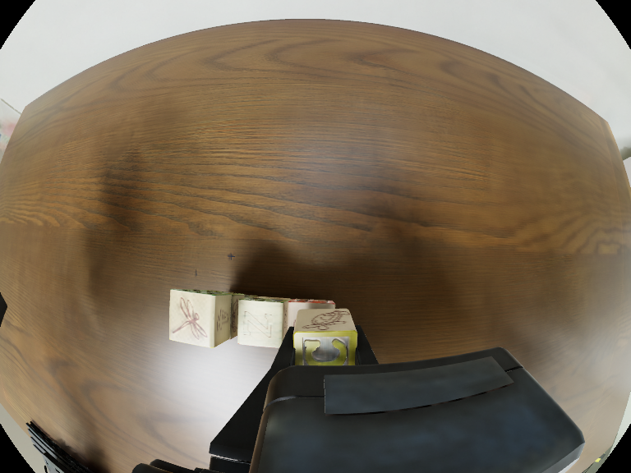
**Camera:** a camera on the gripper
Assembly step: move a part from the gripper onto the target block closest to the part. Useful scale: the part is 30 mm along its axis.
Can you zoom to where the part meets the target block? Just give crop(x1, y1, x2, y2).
crop(250, 260, 380, 390)
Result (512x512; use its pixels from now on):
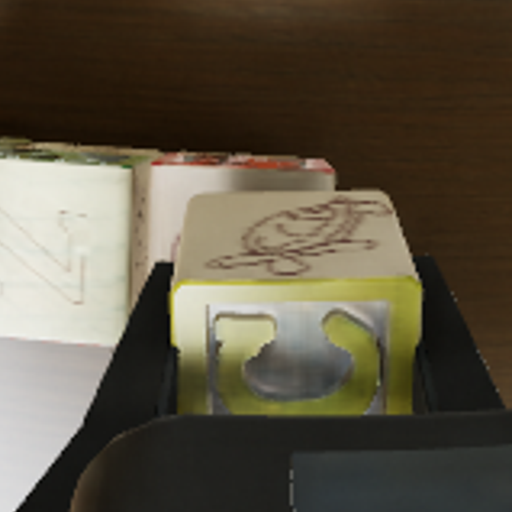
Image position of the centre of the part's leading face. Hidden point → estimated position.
[288, 283]
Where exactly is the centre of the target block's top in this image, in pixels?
[239, 260]
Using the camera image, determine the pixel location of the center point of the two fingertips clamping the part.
[293, 280]
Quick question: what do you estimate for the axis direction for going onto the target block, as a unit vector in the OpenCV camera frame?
[0.00, 0.20, 0.98]
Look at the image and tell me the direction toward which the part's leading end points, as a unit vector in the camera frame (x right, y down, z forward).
[0.00, -0.07, 1.00]
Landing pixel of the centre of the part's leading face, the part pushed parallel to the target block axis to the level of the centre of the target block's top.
[287, 272]
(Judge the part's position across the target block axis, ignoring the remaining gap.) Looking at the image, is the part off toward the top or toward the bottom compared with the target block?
It's off toward the bottom of the image.
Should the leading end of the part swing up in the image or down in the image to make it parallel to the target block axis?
down
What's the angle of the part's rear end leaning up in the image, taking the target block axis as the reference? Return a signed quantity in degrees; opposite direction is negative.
-15
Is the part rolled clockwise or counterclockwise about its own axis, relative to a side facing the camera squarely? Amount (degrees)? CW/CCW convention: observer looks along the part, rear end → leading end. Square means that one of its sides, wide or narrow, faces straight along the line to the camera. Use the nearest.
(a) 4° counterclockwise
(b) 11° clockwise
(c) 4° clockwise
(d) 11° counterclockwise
c
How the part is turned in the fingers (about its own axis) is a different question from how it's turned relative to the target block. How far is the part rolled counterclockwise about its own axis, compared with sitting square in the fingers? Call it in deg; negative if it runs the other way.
+1
